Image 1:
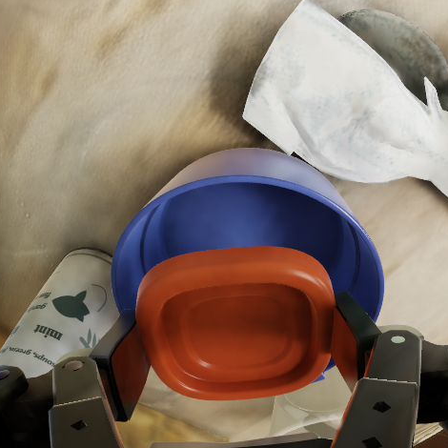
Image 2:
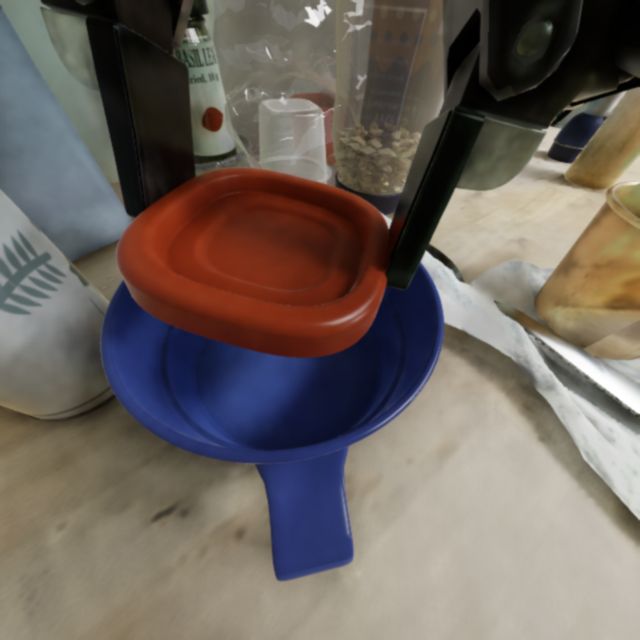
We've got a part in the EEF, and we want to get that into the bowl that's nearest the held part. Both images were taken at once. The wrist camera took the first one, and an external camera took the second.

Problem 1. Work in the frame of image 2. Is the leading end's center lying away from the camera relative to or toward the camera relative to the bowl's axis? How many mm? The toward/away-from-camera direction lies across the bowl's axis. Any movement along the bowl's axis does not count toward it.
away, 1.4 mm
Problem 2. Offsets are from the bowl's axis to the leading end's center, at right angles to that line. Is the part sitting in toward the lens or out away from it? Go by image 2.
out
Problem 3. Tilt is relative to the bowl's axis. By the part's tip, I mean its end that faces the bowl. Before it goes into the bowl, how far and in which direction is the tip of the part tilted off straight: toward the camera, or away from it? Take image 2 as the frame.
2° away from the camera
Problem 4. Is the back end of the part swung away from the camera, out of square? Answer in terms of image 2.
No
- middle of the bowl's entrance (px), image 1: (245, 307)
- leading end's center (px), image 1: (238, 328)
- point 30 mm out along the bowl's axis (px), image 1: (239, 370)
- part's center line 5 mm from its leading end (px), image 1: (238, 338)
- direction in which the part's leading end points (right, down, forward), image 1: [-0.08, -0.49, 0.87]
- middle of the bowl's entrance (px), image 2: (282, 282)
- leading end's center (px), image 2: (274, 252)
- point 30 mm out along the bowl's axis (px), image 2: (272, 189)
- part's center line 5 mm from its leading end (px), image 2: (274, 238)
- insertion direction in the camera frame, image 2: [-0.04, 0.62, 0.78]
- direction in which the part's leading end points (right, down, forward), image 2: [-0.14, 0.60, 0.79]
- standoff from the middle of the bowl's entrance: 11.3 mm
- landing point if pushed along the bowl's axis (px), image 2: (278, 280)
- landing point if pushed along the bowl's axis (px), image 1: (240, 306)
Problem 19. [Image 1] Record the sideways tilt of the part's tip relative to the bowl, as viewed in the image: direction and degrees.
Left, 6°
